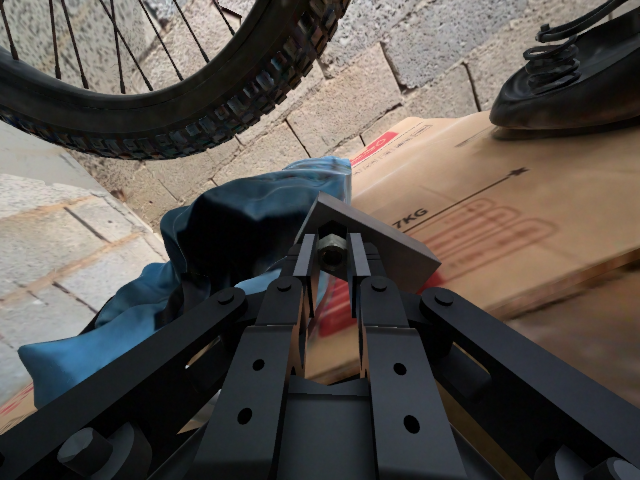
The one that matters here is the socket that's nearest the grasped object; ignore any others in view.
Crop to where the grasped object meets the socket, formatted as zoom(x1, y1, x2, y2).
zoom(280, 180, 380, 280)
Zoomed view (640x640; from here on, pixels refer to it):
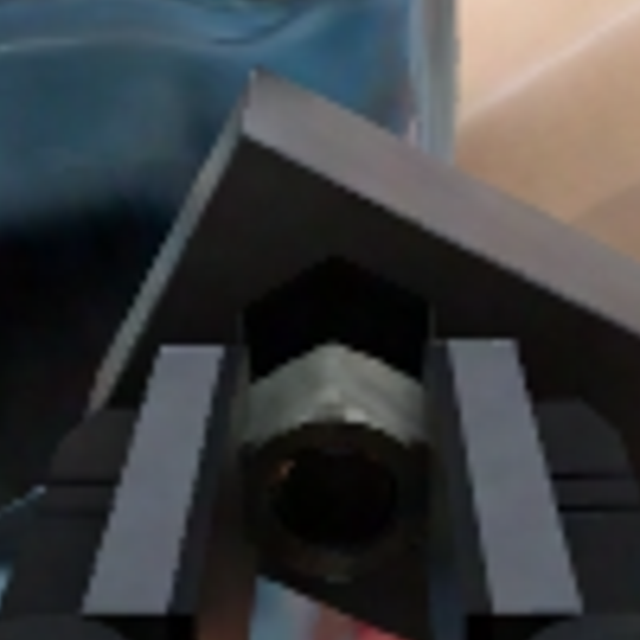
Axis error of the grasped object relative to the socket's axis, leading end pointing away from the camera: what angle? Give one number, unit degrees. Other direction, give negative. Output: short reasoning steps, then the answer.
If it were straight, the grasped object would be seen about 27° from end-on
It's seen about 31° from end-on
Its rear end leans 31 - 27 = 4° away from the camera, so its leading end points towards the camera
Final answer: -4
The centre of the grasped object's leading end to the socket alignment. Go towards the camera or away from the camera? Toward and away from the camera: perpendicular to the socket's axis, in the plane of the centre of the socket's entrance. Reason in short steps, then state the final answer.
Leading end at [334, 427], socket at [336, 359]
Gap along the axis ≈ 9.8 mm
Pushed straight in, it lands at [333, 379]
Its miss has a component of 19.6 px away from the camera
Scale that way ≈ 10.16 px/mm
Offset = 19.6 / 10.16 = 1.9 mm
Final answer: towards
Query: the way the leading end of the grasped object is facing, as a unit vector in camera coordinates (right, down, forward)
[0.05, -0.48, 0.87]
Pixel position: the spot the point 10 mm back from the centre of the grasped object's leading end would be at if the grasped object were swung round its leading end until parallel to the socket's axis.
[336, 485]
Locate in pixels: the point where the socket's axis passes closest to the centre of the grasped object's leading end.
[338, 406]
